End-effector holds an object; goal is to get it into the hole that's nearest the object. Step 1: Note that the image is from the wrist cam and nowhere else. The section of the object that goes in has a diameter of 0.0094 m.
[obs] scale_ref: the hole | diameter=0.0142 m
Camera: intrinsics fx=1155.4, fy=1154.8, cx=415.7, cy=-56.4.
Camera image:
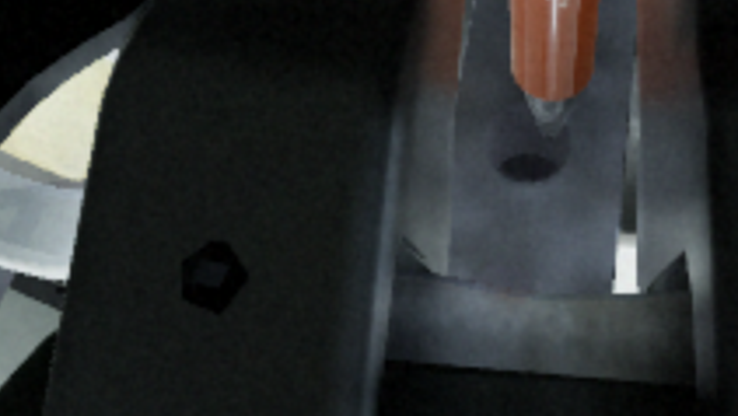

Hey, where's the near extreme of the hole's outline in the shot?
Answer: [526, 182]

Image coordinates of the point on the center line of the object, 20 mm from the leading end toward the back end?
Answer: [551, 74]

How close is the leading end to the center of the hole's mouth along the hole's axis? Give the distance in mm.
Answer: 1.1 mm

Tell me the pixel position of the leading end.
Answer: [549, 139]

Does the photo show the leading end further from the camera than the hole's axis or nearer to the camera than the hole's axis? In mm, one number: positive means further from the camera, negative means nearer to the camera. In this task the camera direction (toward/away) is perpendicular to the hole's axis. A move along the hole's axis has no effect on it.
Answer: 0.0

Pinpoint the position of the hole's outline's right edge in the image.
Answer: [571, 142]

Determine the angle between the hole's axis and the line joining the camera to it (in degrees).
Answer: 24 deg

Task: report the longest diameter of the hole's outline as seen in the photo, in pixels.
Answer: 88 px

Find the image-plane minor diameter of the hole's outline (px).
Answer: 80 px

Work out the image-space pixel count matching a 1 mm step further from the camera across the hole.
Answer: 5.7

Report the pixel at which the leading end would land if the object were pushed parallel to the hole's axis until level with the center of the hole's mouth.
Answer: [549, 141]

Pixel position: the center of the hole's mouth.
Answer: [527, 141]

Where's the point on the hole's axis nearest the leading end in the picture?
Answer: [527, 138]

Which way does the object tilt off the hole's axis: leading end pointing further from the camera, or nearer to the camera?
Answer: Nearer

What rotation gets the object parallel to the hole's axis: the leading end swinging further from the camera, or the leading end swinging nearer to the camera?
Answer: Further
